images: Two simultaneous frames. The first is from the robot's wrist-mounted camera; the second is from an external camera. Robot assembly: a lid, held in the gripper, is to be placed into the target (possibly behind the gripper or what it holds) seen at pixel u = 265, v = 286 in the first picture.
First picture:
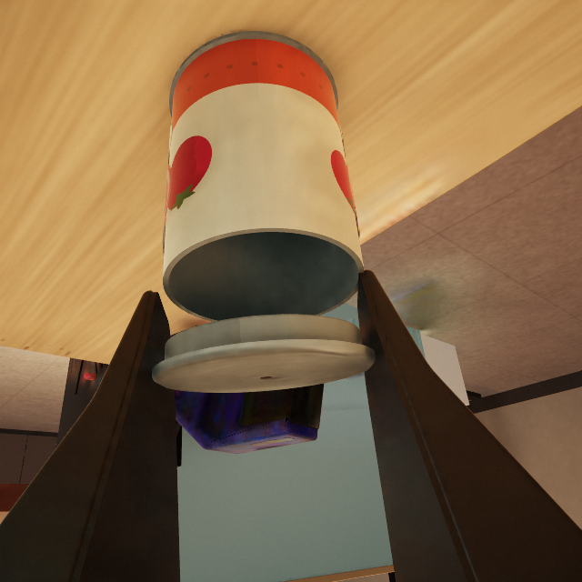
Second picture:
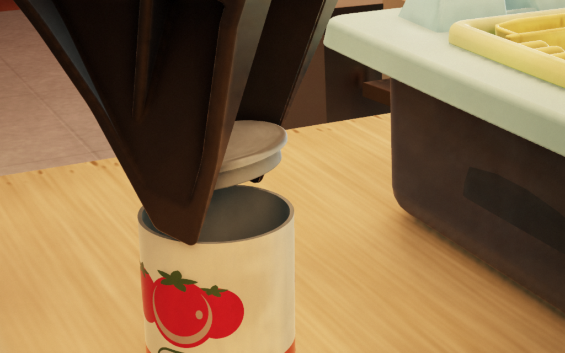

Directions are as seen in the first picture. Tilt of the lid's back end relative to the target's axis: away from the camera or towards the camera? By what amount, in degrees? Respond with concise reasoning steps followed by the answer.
If it were straight, the lid would be seen about 68° from end-on
It's seen about 76° from end-on
Its back end leans 76 - 68 = 8° away from the camera, so its leading end points towards the camera
Answer: Away, 8 degrees

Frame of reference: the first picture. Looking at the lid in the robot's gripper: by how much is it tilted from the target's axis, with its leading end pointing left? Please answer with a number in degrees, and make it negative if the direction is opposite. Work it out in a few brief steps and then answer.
Leading end at [264, 342]
10 mm back along its center line: [267, 389]
If it were straight, that would be at [266, 387]
The difference has a component of 0.7 px right
At about 4.85 px/mm, that's 0.7 / 4.85 = 0.1 mm
Its back end leans asin(0.1 / 10) = 1° that way, so its leading end points left
Answer: 1

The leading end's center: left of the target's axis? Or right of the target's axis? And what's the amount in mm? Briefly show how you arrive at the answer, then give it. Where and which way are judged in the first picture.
Leading end at [264, 342], target at [265, 286]
Gap along the axis ≈ 12.5 mm
Pushed straight in, it lands at [261, 290]
Its miss has a component of 4.2 px left
Scale that way ≈ 4.45 px/mm
Offset = 4.2 / 4.45 = 0.9 mm
Answer: Left, 0.9 mm

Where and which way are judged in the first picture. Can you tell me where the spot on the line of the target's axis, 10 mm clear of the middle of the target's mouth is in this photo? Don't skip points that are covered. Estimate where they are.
[267, 327]

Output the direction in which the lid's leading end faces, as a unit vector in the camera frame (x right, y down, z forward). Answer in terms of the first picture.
[-0.09, -0.94, 0.33]

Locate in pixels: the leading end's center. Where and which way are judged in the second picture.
[209, 168]

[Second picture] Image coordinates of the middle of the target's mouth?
[216, 212]

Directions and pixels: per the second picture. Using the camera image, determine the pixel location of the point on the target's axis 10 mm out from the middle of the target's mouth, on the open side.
[214, 179]

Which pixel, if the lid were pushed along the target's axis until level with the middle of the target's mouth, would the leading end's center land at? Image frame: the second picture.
[210, 209]
